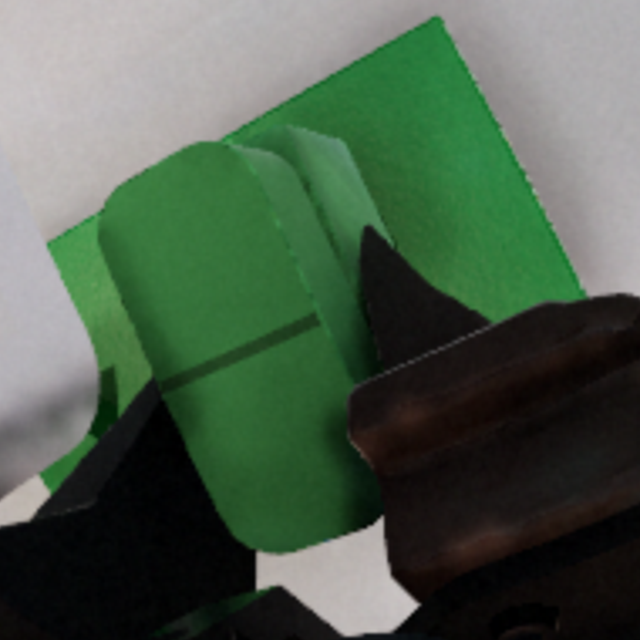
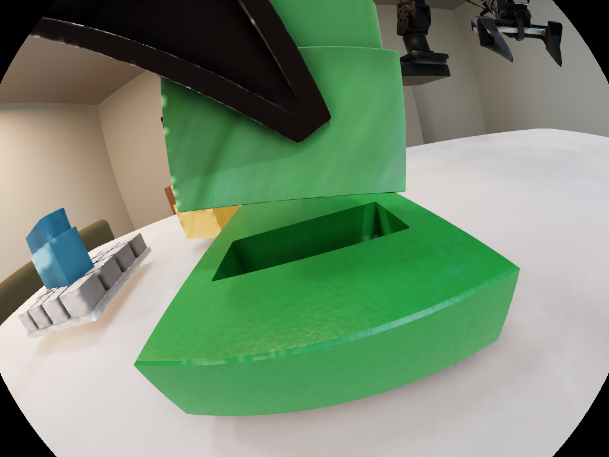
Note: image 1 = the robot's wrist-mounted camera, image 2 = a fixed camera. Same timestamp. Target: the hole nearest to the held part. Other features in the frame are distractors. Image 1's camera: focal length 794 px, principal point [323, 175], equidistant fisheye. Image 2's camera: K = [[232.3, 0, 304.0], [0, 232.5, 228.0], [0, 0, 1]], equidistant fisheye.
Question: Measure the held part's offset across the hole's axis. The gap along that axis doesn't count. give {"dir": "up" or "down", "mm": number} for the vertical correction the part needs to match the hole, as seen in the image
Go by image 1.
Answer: {"dir": "down", "mm": 1.5}
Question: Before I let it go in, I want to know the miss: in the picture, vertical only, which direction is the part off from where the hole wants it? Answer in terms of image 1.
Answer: Up
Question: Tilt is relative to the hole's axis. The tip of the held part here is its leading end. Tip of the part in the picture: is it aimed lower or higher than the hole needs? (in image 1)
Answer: lower
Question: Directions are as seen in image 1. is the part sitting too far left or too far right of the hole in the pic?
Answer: too far right
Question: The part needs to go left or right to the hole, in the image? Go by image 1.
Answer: Left
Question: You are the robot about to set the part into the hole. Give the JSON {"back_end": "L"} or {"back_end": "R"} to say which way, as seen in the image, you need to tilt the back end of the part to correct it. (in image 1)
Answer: {"back_end": "R"}
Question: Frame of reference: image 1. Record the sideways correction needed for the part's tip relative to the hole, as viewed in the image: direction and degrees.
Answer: Left, 4.7°
